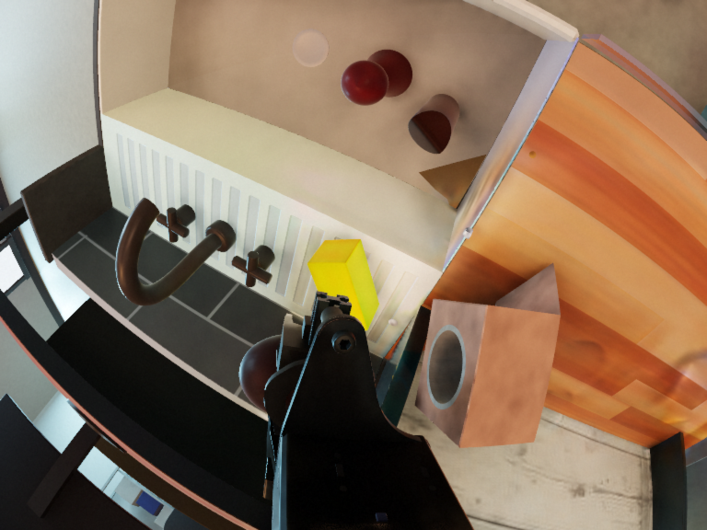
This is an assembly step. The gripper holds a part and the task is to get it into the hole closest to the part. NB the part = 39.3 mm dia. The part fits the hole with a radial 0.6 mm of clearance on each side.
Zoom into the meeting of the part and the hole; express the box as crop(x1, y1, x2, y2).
crop(190, 180, 540, 530)
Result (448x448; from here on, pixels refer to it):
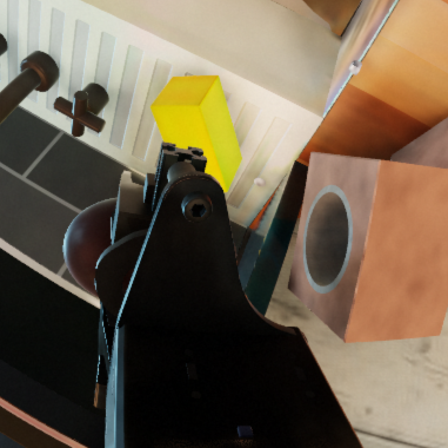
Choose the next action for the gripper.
Swing the part's tail end 4° up in the image, pivoting on its leading end. Shift the part 9.1 mm up in the image and 13.9 mm away from the camera. Then guide it straight in.
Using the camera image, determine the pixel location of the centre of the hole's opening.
x=325, y=239
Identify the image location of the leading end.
x=235, y=255
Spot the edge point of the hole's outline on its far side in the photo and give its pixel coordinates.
x=306, y=238
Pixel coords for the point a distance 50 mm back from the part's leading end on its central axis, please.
x=96, y=248
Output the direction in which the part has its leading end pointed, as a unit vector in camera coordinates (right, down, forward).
[0.98, 0.09, 0.18]
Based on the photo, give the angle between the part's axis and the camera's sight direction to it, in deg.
75°
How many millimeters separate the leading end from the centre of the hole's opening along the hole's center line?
42.6 mm
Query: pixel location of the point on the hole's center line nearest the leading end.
x=228, y=230
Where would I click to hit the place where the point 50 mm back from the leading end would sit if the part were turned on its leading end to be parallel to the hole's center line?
x=97, y=237
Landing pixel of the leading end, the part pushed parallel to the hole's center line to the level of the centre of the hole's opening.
x=338, y=261
